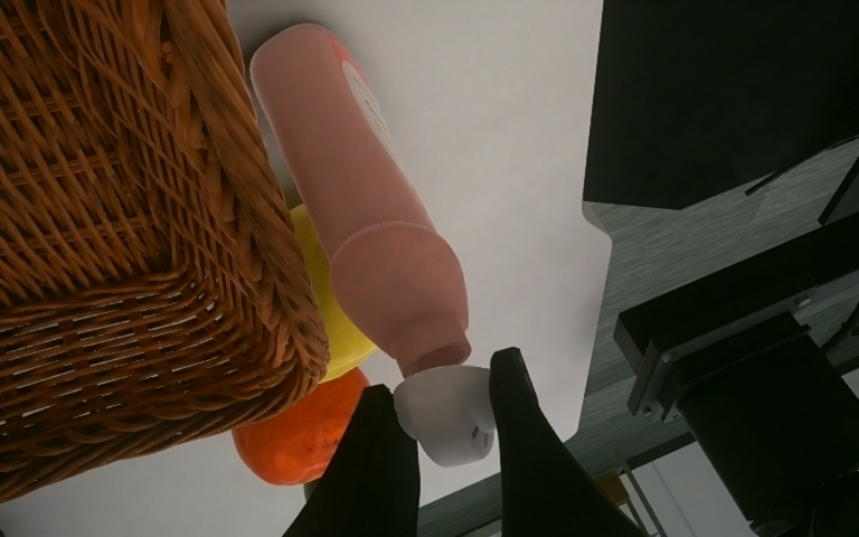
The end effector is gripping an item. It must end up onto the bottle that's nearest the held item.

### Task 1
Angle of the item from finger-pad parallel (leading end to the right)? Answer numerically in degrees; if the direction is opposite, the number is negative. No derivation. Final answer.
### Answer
2

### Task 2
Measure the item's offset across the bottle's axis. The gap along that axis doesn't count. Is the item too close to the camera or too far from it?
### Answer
Too far

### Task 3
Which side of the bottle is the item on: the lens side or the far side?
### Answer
the far side

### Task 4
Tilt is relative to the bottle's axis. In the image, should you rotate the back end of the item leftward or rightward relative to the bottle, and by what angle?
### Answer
Rightward, 16°

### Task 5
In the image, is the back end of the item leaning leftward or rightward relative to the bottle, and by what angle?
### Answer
Leftward, 16°
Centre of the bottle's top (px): [437, 362]
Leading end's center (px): [448, 386]
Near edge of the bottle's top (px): [431, 348]
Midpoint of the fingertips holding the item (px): [452, 397]
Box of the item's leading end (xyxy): [393, 363, 504, 407]
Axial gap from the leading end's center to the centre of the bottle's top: 6 mm
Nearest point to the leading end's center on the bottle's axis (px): [447, 384]
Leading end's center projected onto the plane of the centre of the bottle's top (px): [439, 364]
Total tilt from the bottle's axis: 16 deg
